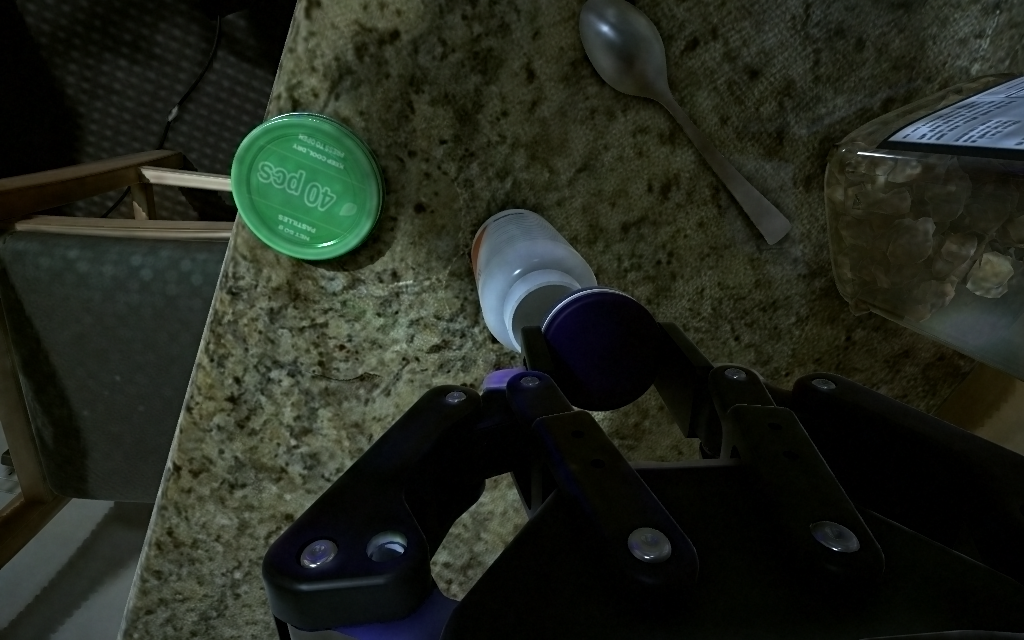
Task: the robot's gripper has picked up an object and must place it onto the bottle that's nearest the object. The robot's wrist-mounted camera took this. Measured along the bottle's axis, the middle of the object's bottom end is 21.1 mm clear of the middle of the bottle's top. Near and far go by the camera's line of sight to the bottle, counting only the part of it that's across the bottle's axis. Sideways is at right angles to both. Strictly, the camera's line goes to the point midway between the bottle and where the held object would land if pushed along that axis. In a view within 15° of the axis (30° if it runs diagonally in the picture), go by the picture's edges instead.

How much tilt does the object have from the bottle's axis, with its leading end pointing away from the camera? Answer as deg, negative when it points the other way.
11
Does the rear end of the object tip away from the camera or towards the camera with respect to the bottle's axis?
Towards
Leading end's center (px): (594, 342)
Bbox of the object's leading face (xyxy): [536, 285, 651, 396]
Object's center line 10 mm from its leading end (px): (600, 351)
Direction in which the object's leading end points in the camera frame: [-0.03, -0.23, 0.97]
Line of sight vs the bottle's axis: 26 degrees
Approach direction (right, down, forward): [-0.13, -0.39, 0.91]
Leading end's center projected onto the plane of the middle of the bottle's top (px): (578, 319)
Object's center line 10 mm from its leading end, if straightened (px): (603, 356)
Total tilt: 11 degrees
